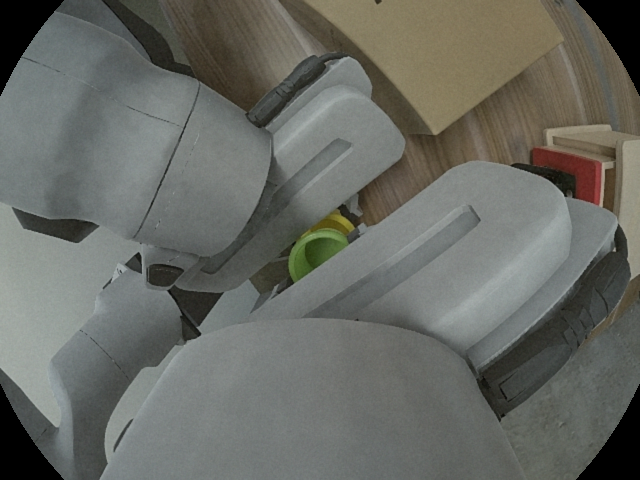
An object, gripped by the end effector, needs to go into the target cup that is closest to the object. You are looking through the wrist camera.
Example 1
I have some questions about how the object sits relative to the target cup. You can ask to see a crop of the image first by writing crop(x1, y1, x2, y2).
crop(270, 180, 380, 290)
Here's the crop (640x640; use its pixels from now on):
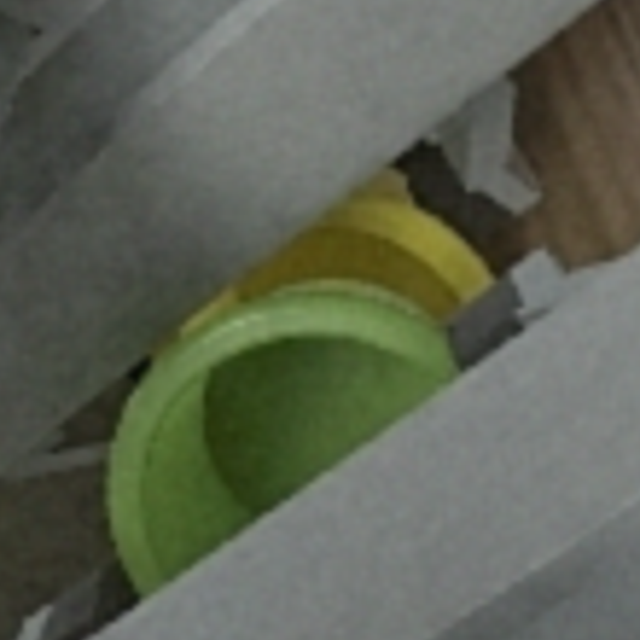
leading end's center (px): (334, 415)
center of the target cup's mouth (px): (329, 369)
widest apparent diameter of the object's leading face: 278 px
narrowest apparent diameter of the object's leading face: 264 px
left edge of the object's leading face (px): (199, 381)
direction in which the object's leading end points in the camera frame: [0.08, -0.25, 0.97]
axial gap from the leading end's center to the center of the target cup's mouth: 9.5 mm
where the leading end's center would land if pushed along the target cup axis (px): (341, 385)
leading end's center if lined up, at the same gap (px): (321, 398)
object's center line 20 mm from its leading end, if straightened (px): (317, 486)
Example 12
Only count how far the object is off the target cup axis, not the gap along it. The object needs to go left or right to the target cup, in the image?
Left
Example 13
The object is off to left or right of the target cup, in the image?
Right
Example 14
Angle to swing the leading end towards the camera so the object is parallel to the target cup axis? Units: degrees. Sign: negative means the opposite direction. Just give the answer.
11
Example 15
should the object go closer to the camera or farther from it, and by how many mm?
closer to the camera, 2.1 mm
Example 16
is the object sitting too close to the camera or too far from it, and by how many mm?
too far from the camera, 2.1 mm
